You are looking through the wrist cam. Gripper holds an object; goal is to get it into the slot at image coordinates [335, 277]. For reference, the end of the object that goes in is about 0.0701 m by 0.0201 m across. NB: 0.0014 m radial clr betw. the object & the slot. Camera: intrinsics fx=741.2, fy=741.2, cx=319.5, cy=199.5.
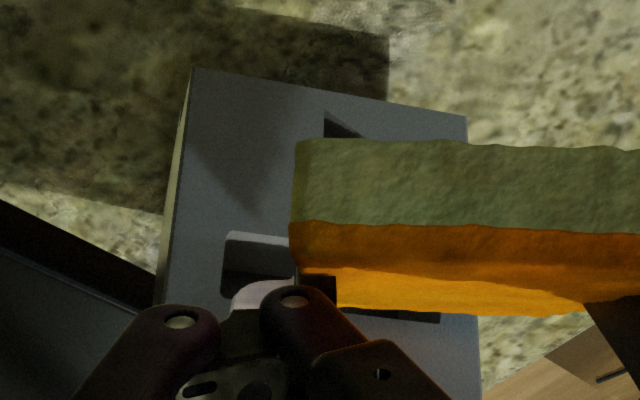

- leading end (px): x=433, y=281
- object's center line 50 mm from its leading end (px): x=457, y=259
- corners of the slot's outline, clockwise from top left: x=226, y=229, x=439, y=258, x=441, y=324, x=219, y=299
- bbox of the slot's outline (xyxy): [219, 229, 441, 324]
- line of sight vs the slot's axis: 24 degrees
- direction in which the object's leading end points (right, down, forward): [0.04, 0.21, 0.98]
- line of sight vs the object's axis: 9 degrees
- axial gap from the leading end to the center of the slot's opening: 0.020 m
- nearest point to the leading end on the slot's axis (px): x=354, y=257
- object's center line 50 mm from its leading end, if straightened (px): x=515, y=220
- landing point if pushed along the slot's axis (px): x=408, y=299
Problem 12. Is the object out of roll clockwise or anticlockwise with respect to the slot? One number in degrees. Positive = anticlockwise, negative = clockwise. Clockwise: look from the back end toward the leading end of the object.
1
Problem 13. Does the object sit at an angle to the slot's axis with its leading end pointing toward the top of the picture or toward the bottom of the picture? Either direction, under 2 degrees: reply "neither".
up
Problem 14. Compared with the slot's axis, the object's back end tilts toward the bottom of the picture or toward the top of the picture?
down
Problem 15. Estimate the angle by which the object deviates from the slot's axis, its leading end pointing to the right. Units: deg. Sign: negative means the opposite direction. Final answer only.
17
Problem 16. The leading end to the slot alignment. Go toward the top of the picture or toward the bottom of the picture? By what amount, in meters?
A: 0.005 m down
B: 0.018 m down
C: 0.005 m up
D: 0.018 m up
C
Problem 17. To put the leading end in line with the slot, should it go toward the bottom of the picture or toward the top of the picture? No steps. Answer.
up
